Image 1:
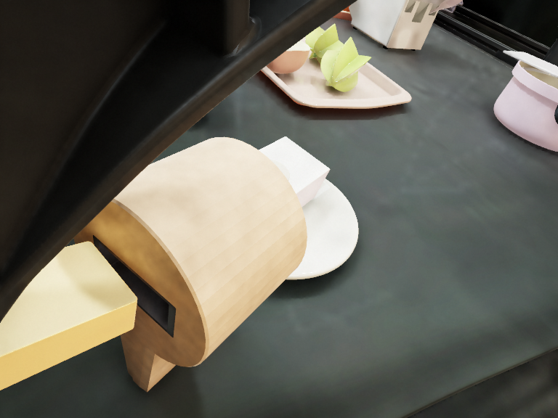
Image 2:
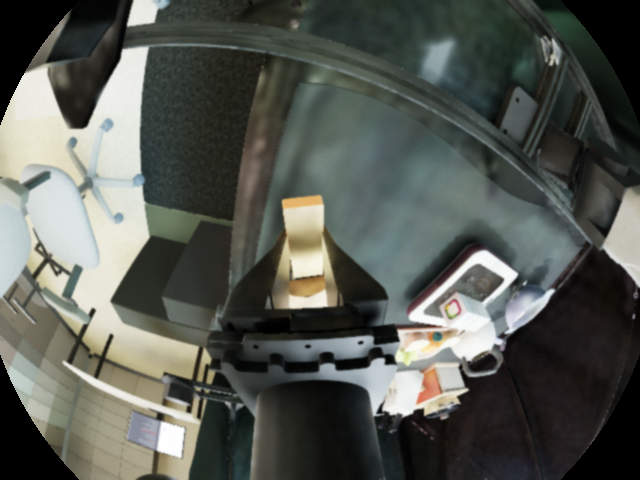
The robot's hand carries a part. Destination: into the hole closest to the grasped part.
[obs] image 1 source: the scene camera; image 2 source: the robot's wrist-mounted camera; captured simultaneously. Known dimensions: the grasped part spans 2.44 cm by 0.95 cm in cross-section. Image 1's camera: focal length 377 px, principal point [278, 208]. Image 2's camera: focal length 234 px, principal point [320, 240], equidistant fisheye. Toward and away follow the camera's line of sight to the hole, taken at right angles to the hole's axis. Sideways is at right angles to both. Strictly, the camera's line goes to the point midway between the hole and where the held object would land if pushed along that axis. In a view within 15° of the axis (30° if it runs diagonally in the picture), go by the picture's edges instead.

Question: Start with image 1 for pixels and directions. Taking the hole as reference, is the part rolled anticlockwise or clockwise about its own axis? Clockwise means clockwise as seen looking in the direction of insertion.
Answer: Anticlockwise

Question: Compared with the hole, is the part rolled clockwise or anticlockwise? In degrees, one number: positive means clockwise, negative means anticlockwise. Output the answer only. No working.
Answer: -5

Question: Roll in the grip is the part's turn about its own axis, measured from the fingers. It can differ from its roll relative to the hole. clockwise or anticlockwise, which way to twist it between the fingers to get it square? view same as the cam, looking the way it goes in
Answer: clockwise

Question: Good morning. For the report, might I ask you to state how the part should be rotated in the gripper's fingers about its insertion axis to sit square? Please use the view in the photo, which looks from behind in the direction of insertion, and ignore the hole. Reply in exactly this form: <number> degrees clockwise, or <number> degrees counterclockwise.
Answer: 6 degrees clockwise

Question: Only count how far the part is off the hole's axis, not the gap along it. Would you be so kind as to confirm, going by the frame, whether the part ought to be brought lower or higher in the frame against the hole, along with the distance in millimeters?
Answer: Lower, 3.7 mm

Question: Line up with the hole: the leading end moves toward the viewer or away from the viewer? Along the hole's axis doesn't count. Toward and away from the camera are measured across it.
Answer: Away

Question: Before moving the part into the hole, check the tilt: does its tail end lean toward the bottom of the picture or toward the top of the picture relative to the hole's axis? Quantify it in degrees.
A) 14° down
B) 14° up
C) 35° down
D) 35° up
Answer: B

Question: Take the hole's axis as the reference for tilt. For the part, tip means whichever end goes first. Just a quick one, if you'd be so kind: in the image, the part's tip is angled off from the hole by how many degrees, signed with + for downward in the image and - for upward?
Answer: +14°
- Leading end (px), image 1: [112, 282]
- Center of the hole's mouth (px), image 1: [132, 286]
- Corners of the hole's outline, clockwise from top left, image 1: [98, 241], [169, 304], [167, 330], [101, 270]
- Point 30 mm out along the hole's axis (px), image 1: [9, 369]
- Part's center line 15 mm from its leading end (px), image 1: [45, 305]
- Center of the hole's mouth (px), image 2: [306, 272]
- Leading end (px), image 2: [307, 271]
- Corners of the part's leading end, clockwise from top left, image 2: [292, 269], [321, 265], [323, 274], [294, 278]
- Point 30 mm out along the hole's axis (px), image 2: [298, 246]
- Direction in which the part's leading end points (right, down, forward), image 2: [0.00, 0.66, 0.75]
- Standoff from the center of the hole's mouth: 4.4 mm
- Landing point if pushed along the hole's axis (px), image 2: [308, 275]
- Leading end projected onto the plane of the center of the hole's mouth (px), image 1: [127, 272]

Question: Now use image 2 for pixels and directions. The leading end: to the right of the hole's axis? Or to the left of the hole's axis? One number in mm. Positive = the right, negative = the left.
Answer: 1.1
